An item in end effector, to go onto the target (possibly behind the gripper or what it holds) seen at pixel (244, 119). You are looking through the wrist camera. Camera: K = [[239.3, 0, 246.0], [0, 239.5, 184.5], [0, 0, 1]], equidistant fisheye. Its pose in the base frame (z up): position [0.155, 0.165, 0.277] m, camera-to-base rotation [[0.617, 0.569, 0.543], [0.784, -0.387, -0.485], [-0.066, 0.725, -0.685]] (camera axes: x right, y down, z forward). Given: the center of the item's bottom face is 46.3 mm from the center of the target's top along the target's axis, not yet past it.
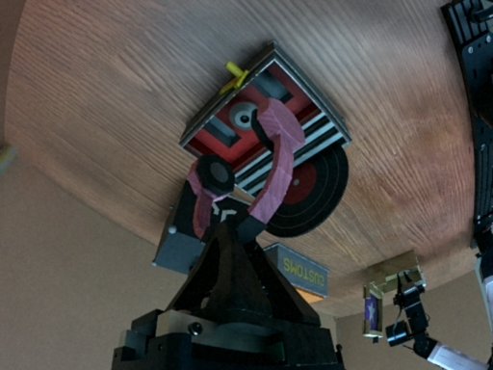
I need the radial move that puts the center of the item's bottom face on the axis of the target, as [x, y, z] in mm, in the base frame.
[1.5, -4.4, 0.0]

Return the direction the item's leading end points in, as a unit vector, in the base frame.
[0.00, 0.01, -1.00]

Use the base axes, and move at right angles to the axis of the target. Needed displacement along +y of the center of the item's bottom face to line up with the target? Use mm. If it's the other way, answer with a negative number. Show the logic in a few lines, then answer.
Move right ≈ -2.1 mm, along [0.71, 0.71, 0.00]
Move to the far side ≈ 4.2 mm, along [0.71, -0.71, 0.00]
y: -2.1 × 0.71 + 4.2 × -0.71 = -4.5 mm
Answer: -4.5

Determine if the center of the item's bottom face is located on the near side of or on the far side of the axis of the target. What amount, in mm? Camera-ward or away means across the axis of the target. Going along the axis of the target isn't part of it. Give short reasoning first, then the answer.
Leading end at (243, 140), target at (244, 119)
Gap along the axis ≈ 46.3 mm
Pushed straight on, it lands at (247, 116)
Its miss has a component of 3.2 px to the near side
Scale that way ≈ 0.76 px/mm
Offset = 3.2 / 0.76 = 4.2 mm
Answer: near side, 4.2 mm
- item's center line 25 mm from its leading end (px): (241, 157)
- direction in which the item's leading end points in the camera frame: [0.08, -0.73, 0.68]
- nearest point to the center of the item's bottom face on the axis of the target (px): (241, 143)
